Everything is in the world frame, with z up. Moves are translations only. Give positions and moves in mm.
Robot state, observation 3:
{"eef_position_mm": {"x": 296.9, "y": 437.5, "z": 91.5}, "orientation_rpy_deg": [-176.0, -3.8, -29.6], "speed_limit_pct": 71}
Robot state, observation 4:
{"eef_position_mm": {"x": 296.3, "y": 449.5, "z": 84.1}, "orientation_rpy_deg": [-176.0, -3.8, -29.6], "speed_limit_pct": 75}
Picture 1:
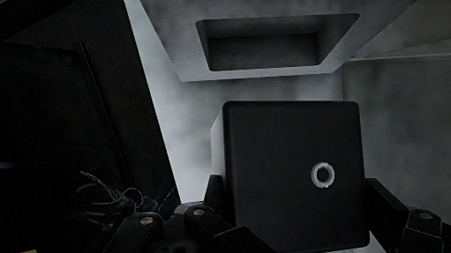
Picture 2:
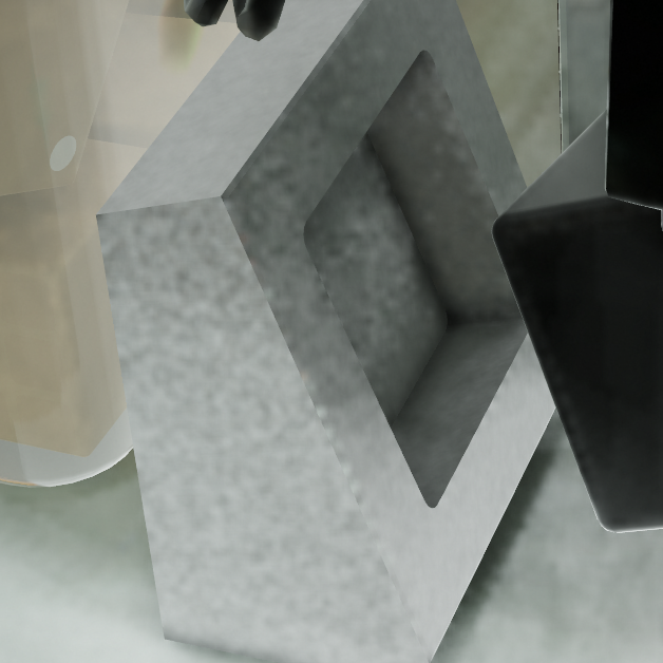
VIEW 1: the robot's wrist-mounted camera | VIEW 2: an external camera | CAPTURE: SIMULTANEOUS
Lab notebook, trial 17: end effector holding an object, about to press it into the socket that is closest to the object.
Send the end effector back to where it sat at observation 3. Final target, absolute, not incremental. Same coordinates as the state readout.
{"x": 296.9, "y": 437.5, "z": 91.5}

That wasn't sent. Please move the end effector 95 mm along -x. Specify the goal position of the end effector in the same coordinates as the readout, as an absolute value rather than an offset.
{"x": 201.3, "y": 449.5, "z": 84.1}

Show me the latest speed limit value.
75%
